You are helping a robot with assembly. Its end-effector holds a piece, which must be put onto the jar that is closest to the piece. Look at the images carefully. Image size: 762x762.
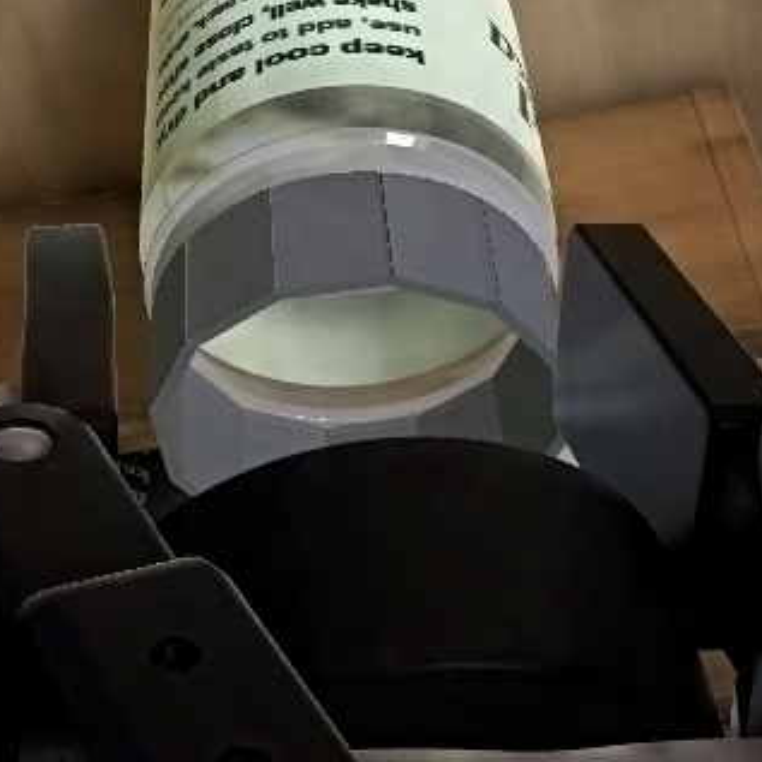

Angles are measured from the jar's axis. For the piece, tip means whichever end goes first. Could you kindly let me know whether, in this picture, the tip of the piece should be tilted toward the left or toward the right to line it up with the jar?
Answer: The tip should be tilted toward the right.

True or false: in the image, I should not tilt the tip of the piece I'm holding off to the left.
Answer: True

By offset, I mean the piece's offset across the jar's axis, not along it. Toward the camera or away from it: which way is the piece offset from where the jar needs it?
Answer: Toward

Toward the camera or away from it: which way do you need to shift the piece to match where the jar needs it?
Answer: Away
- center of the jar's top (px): (362, 423)
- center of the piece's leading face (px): (377, 631)
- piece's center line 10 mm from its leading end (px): (397, 742)
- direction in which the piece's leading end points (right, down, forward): [-0.06, -0.58, 0.81]

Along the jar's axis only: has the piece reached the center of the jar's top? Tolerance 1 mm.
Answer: no
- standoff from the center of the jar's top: 31.7 mm
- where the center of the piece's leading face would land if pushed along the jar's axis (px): (350, 340)
